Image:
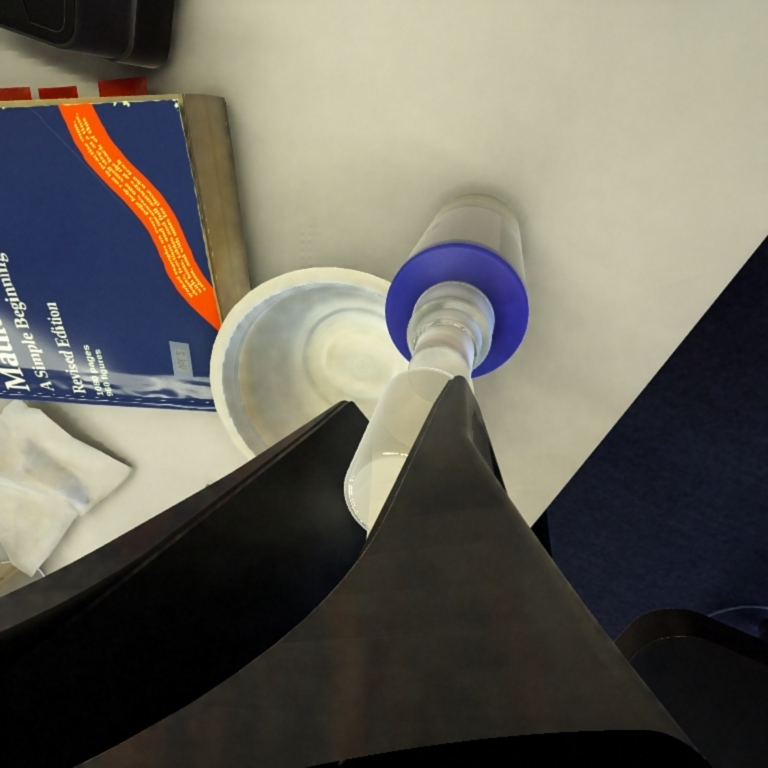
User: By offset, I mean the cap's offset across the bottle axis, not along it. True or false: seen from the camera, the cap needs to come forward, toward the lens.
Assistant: False

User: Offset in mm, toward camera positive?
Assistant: 2 mm

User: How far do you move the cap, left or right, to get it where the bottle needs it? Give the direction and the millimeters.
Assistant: 1 mm right

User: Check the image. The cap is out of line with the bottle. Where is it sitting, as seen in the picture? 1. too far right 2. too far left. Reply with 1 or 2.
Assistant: 2
